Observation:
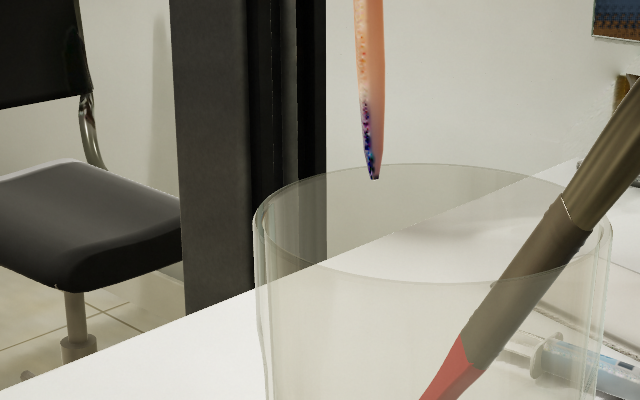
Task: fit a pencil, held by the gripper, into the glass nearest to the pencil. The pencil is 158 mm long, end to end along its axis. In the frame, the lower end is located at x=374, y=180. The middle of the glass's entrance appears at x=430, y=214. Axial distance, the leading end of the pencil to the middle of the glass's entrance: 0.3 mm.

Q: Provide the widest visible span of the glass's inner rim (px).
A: 338 px
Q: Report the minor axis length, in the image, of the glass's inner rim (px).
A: 117 px
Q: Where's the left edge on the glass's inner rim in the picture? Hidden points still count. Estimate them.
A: x=263, y=211
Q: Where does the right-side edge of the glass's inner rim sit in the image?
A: x=600, y=218
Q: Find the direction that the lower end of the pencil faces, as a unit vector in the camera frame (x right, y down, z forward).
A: [0.04, 0.97, 0.25]
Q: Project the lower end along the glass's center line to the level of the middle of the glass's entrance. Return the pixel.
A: x=374, y=181
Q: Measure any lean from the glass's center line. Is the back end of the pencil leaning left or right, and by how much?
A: Left, 2°
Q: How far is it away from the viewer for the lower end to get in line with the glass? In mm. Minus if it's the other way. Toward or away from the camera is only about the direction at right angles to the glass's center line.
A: -24.0
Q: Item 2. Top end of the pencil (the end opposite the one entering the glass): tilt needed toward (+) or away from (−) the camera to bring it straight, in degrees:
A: 4°
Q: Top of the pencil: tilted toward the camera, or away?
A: Away
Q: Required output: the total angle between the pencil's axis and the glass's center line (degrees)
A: 5°
